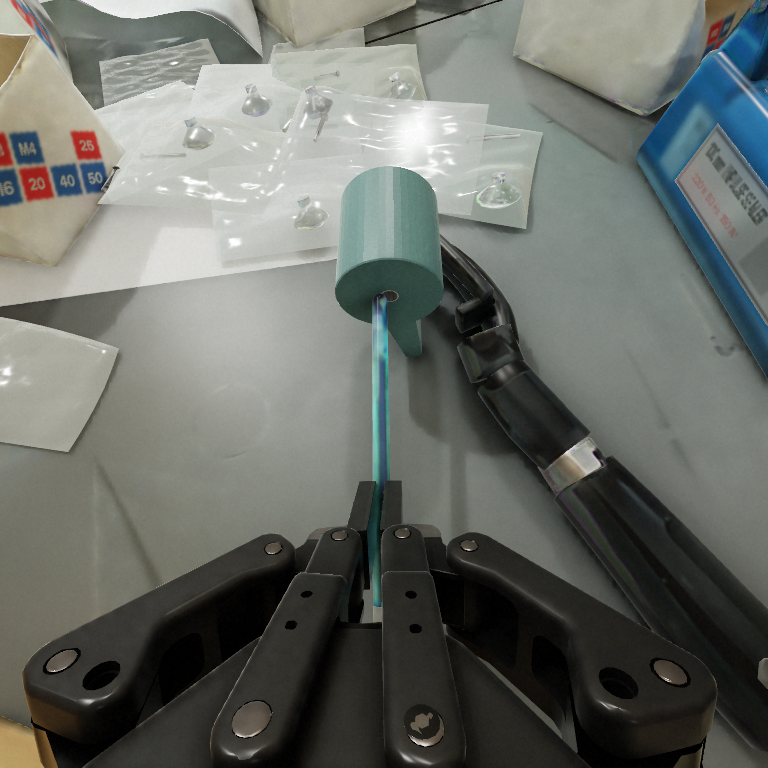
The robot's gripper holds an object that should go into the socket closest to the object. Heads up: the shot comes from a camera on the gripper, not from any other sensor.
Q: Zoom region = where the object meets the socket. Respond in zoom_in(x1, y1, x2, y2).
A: zoom_in(330, 260, 430, 360)
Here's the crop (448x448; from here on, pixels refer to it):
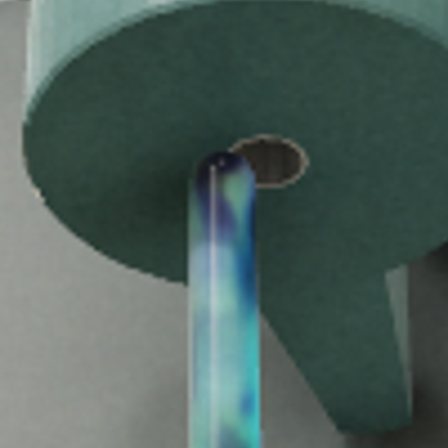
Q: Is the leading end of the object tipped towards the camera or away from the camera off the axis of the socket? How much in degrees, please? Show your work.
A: Leading end at [222, 165]
20 mm back along its center line: [224, 331]
If it were straight, that would be at [221, 323]
The difference has a component of 8.3 px away from the camera
At about 5.12 px/mm, that's 8.3 / 5.12 = 1.6 mm
Its back end leans asin(1.6 / 20) = 5° that way, so its leading end points towards the camera
Answer: 5° towards
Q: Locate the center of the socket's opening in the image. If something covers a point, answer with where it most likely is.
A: [265, 163]
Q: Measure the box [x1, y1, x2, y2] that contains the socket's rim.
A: [227, 139, 303, 185]
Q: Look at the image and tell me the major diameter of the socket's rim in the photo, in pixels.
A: 76
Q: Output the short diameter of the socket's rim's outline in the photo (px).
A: 46
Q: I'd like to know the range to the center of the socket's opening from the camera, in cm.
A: 20.0 cm
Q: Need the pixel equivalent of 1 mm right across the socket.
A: 9.3
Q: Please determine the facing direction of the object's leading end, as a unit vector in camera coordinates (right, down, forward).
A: [-0.01, -0.94, 0.34]
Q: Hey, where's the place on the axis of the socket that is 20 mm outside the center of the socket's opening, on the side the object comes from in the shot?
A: [266, 321]
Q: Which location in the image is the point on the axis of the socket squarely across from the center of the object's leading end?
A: [265, 165]
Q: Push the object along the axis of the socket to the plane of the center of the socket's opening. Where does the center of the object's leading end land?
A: [222, 162]
